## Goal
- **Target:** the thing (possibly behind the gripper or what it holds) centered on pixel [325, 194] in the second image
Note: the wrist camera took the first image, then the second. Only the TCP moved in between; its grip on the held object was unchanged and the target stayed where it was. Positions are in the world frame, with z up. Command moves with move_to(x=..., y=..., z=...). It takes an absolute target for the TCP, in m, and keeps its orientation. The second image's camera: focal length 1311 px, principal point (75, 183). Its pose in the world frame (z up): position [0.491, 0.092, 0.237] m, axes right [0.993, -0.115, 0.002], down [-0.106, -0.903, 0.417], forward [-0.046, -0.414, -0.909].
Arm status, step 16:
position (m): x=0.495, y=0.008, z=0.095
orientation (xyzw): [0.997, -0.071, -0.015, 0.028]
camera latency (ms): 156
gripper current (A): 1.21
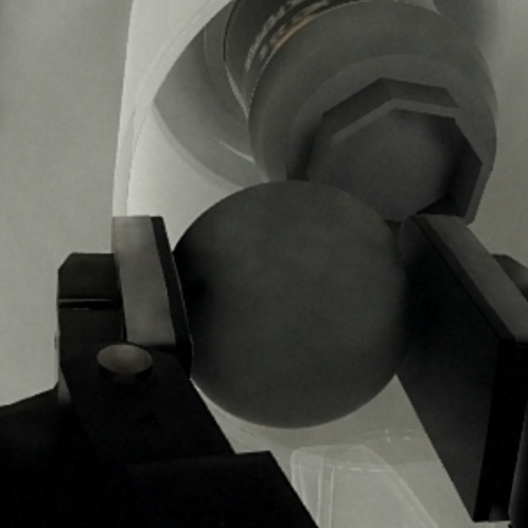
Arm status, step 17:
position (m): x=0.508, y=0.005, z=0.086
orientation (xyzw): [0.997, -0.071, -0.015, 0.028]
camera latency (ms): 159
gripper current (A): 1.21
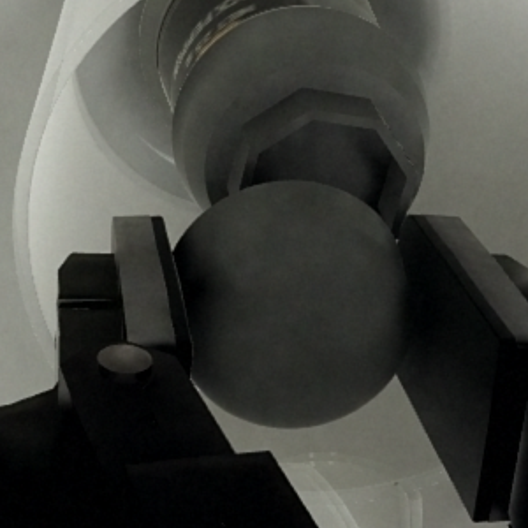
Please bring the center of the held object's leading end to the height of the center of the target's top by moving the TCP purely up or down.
move_to(x=0.508, y=0.005, z=0.072)
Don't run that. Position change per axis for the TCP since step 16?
x=0.013, y=-0.003, z=-0.009
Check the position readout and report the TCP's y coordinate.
0.005 m
